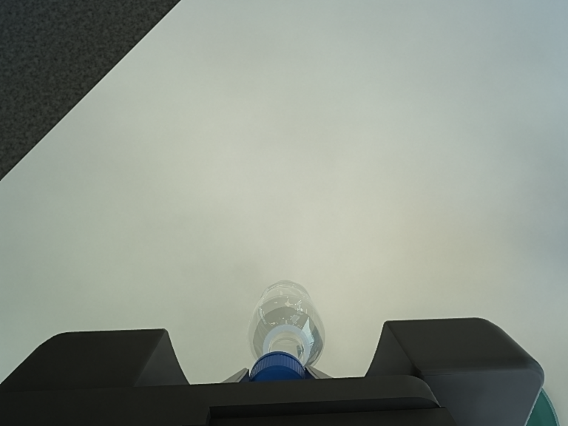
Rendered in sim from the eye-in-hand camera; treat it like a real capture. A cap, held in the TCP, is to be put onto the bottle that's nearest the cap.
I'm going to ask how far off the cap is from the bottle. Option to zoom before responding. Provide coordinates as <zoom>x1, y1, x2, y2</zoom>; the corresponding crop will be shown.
<zoom>210, 286, 350, 426</zoom>
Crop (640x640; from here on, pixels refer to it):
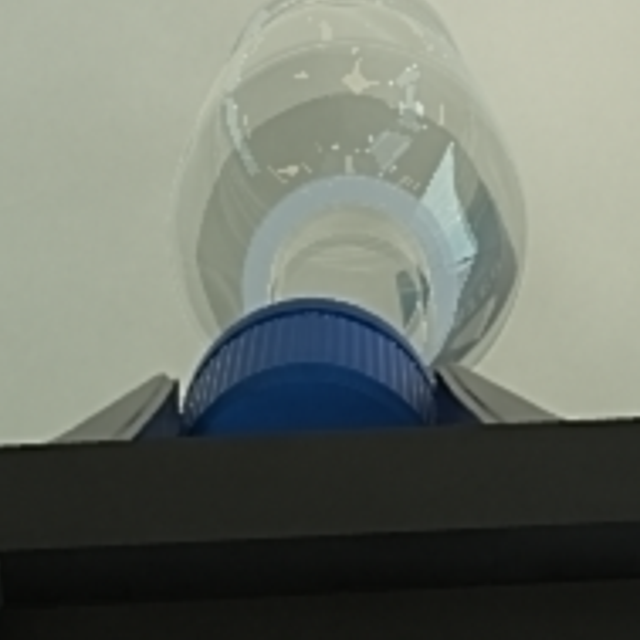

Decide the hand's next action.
Swing the cap's rear end 4 degrees nearer to the camera, pivoting on its leading end. Shift the cap 5.0 mm to the right. Then slide it straight on.
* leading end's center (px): (311,428)
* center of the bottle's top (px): (351,323)
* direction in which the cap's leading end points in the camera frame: [-0.01, 0.03, 1.00]
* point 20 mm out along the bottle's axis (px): (353,392)
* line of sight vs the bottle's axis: 22 degrees
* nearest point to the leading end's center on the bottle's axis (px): (354,426)
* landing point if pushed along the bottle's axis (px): (314,325)
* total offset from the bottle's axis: 5.0 mm
